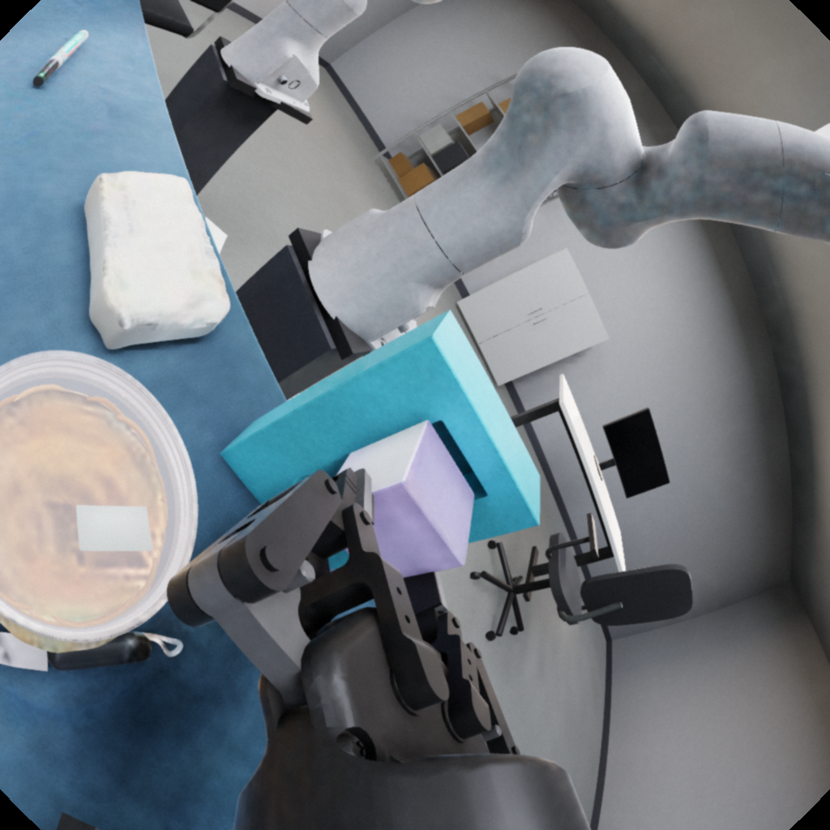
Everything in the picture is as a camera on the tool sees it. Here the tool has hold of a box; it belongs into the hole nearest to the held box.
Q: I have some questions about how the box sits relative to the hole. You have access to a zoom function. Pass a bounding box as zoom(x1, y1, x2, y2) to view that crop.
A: zoom(290, 360, 570, 640)
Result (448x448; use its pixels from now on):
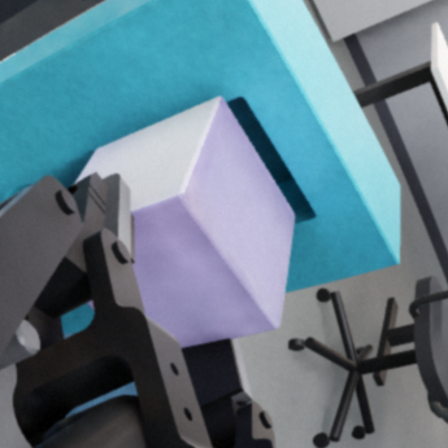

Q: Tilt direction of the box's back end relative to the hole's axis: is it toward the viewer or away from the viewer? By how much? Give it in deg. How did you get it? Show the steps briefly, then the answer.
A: Leading end at (195, 181)
50 mm back along its center line: (155, 288)
If it were straight, that would be at (148, 290)
The difference has a component of 4.6 px toward the viewer
At about 2.19 px/mm, that's 4.6 / 2.19 = 2.1 mm
Its back end leans asin(2.1 / 50) = 2° that way, so its leading end points away from the viewer
So: 2° toward

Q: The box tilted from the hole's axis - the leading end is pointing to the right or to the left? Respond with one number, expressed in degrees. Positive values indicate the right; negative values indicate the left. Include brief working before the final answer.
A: Leading end at (195, 181)
50 mm back along its center line: (155, 288)
If it were straight, that would be at (148, 290)
The difference has a component of 5.9 px to the right
At about 3.66 px/mm, that's 5.9 / 3.66 = 1.6 mm
Its back end leans asin(1.6 / 50) = 2° that way, so its leading end points to the left
So: -2

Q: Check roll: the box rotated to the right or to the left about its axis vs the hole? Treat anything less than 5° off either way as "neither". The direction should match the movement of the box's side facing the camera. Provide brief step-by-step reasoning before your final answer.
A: Across its leading end, its midline runs from (154, 122) to (232, 234)
Matched to the hole, that would run from (154, 122) to (232, 233)
So it's rolled about 0°
So: neither

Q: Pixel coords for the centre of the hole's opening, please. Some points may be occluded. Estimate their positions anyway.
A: (215, 182)

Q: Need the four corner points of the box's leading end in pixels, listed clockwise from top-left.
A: (95, 147), (221, 93), (296, 213), (173, 251)

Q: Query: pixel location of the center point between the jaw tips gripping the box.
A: (148, 275)

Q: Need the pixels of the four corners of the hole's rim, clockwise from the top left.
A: (115, 146), (242, 95), (317, 217), (194, 251)

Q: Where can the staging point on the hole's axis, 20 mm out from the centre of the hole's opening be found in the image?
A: (200, 221)

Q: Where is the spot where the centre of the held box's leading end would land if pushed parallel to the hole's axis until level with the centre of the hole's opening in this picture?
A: (197, 176)
